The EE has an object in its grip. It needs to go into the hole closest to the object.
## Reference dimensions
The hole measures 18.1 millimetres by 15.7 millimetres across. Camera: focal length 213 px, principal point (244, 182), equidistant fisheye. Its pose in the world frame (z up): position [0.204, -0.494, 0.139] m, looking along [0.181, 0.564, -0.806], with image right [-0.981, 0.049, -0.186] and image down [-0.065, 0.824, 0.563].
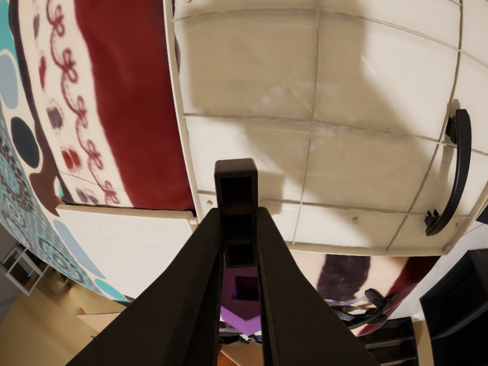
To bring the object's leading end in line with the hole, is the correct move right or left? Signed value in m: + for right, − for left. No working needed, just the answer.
0.0025

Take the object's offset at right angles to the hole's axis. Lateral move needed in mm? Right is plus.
2.5 mm

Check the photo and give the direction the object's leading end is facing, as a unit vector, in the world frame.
[-0.02, 0.99, 0.14]

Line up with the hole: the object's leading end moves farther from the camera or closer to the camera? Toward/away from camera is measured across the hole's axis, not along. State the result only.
Farther

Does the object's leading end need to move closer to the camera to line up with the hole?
No

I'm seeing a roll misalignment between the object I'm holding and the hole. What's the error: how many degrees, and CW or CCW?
11° CCW

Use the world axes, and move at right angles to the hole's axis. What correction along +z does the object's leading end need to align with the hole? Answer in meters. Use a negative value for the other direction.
-0.0025

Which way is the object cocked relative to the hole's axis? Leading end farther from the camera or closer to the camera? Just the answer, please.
Closer

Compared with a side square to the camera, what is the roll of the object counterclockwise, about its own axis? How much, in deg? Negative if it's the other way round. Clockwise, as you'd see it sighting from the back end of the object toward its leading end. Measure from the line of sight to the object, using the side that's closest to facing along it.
2

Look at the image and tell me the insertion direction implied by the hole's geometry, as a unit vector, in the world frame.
[0.00, 1.00, 0.00]

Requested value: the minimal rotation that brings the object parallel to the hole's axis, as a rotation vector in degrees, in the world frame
[-8, 0, -1]
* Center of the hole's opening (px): (248, 288)
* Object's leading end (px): (241, 258)
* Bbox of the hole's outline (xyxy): [231, 275, 265, 301]
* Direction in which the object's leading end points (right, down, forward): [0.04, 0.90, 0.44]
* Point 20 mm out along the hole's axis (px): (247, 269)
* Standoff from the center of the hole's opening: 0.0332 m
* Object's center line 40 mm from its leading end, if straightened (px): (233, 183)
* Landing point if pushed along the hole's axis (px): (244, 291)
